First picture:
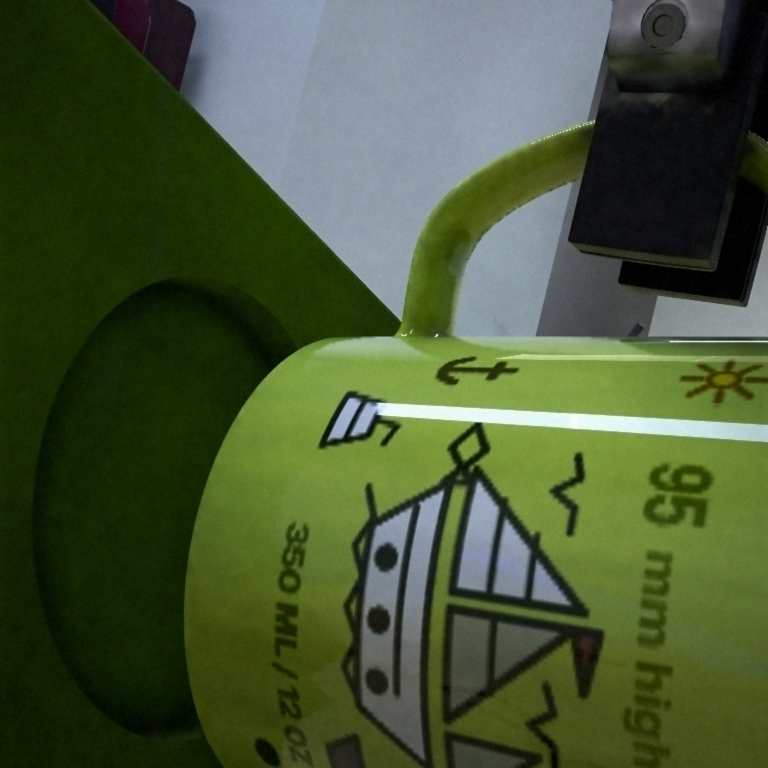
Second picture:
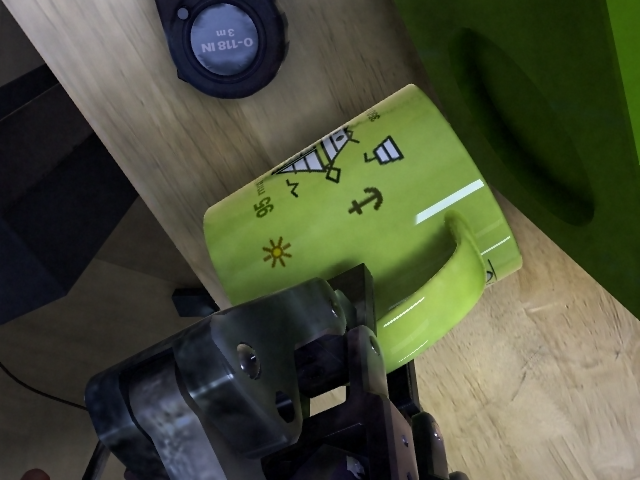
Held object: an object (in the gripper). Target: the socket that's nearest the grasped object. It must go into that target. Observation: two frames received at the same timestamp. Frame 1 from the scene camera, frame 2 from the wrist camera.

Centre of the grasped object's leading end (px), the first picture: (334, 561)
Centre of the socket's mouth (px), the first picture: (213, 501)
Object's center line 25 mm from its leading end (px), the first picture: (455, 580)
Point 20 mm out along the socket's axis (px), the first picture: (301, 503)
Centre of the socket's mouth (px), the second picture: (515, 130)
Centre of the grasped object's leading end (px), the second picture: (465, 175)
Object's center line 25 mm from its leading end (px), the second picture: (409, 208)
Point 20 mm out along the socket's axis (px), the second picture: (469, 160)
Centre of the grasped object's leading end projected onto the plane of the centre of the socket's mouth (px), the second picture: (512, 143)
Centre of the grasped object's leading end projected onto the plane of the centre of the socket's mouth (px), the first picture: (240, 556)
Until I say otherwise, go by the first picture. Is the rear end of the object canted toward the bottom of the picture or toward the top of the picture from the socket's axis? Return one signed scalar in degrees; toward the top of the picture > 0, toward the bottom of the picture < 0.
-5
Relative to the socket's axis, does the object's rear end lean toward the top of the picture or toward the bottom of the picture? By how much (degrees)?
Down, 5 degrees
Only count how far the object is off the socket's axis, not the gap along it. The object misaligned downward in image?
Yes
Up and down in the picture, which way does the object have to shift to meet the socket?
Up
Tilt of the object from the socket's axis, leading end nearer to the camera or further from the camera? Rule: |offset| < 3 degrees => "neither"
neither
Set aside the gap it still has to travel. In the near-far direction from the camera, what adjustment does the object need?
Move it nearer the camera.
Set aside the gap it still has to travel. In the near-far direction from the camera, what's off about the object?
It's too far from the camera.
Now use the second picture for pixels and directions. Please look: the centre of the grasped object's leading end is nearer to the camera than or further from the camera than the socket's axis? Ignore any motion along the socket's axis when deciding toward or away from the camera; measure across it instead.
Further
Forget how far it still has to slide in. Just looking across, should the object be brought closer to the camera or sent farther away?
closer
